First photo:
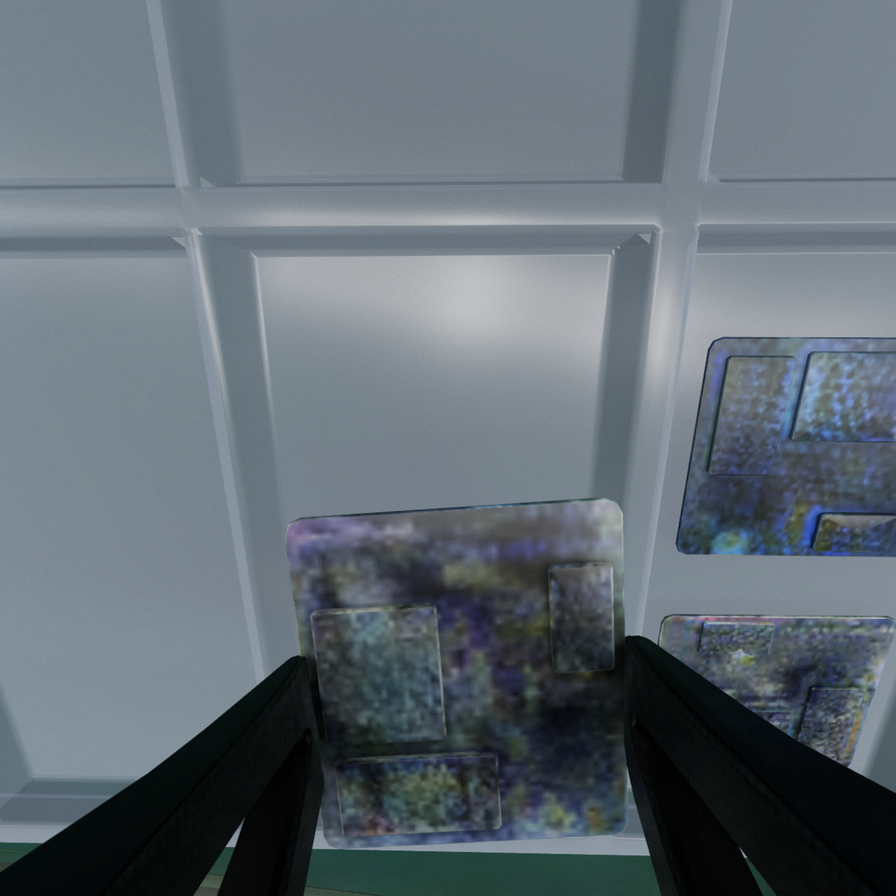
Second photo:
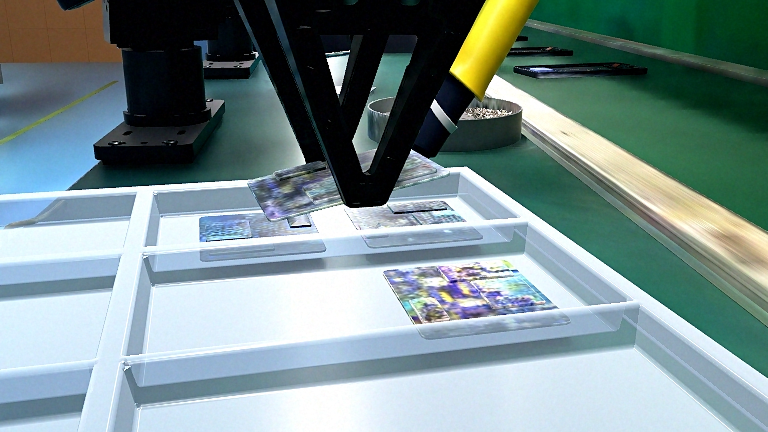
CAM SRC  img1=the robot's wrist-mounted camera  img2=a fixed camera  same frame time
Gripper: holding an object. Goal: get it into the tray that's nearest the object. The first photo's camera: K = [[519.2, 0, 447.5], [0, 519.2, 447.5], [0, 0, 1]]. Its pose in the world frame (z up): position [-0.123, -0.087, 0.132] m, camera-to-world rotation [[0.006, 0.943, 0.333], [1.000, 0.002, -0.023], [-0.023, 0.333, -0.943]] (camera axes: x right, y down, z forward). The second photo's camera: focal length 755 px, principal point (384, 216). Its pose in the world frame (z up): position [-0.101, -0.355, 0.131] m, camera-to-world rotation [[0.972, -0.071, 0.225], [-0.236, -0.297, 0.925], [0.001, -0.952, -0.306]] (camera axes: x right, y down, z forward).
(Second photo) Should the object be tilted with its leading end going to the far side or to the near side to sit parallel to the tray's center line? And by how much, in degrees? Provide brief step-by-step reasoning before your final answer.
Leading end at (343, 179)
10 mm back along its center line: (337, 154)
If it were straight, that would be at (342, 153)
The difference has a component of 0.1 px to the near side
At about 0.61 px/mm, that's 0.1 / 0.61 = 0.2 mm
Its rear end leans asin(0.2 / 10) = 1° that way, so its leading end points to the far side
Final answer: Near side, 1 degree
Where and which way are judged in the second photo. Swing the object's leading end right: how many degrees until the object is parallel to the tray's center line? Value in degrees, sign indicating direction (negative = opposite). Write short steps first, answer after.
Leading end at (343, 179)
10 mm back along its center line: (337, 154)
If it were straight, that would be at (342, 153)
The difference has a component of 4.7 px left
At about 2.7 px/mm, that's 4.7 / 2.7 = 1.7 mm
Its rear end leans asin(1.7 / 10) = 10° that way, so its leading end points right
Final answer: -10
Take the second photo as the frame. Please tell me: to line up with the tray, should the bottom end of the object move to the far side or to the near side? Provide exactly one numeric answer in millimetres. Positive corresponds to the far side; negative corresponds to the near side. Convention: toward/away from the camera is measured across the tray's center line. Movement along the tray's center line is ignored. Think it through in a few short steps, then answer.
The second photo: leading end at (343, 179), tray at (368, 274)
The first photo: leading end at (464, 681), tray at (433, 598)
Let g be the gap along the axis, d the offset away from the second photo's camera, and s the offset to the right in the second photo
s ≈ -9.3 mm
In the second photo it looks 35.5 mm out along the axis: 0.93 g + 0.38 d + 0.01 s = 35.5
In the first photo it looks 6.8 mm across the axis (right is positive): 0.99 d - 0.12 s = 6.8
Solving: g = 35.9 mm, d = 5.7 mm
Final answer: -5.7
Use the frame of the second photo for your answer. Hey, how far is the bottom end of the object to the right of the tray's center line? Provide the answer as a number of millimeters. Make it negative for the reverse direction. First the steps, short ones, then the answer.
Leading end at (343, 179), tray at (368, 274)
Gap along the axis ≈ 36.1 mm
Pushed straight in, it lands at (344, 269)
Its miss has a component of 24.2 px left
Scale that way ≈ 2.59 px/mm
Offset = 24.2 / 2.59 = 9.3 mm
Final answer: -9.3
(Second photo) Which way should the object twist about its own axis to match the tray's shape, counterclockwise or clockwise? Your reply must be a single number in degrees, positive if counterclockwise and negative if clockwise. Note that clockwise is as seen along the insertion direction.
-4
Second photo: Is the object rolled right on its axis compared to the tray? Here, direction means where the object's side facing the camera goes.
Yes
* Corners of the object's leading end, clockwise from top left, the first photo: (284, 518), (621, 495), (626, 830), (326, 845)
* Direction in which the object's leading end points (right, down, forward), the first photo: [0.01, -0.16, 0.99]
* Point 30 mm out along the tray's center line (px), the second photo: (368, 199)
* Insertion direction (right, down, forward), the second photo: [0.00, 0.95, 0.31]
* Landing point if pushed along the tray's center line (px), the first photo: (463, 571)
